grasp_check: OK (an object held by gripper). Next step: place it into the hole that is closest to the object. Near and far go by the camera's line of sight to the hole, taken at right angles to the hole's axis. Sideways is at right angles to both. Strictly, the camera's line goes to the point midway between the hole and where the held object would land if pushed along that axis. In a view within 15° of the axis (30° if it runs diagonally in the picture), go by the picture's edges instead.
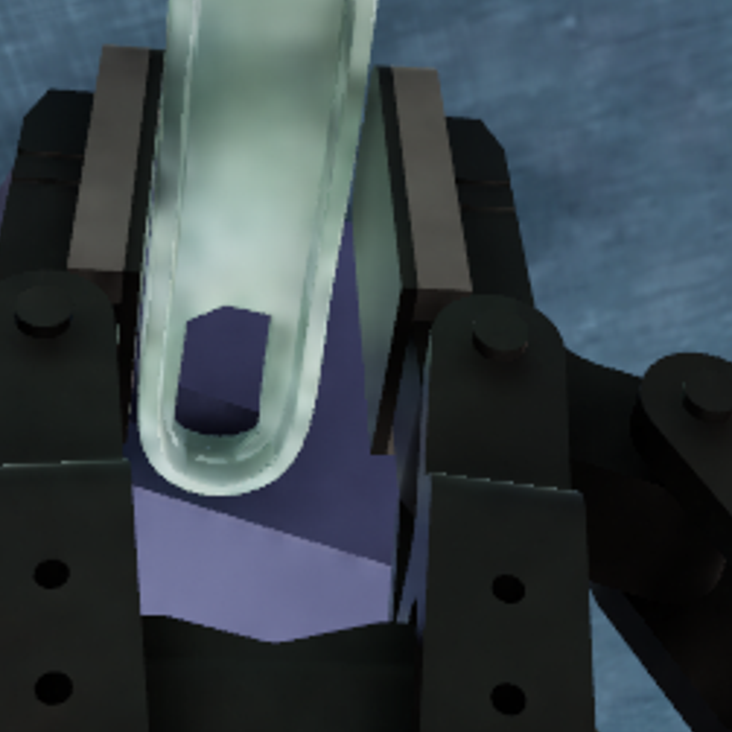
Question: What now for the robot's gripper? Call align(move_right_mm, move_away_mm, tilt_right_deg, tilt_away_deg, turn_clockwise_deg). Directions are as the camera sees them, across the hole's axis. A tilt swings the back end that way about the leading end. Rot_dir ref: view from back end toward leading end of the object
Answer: align(-6.2, 8.6, 21, 10, -2)
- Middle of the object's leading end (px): (216, 474)
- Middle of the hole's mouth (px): (198, 417)
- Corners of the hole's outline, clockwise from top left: (123, 366), (270, 416), (272, 469), (120, 419)
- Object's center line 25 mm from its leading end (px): (231, 325)
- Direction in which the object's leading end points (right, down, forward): [-0.13, 0.87, 0.48]
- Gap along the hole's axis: 2.0 mm
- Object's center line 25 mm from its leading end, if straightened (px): (312, 344)
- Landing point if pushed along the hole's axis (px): (208, 484)
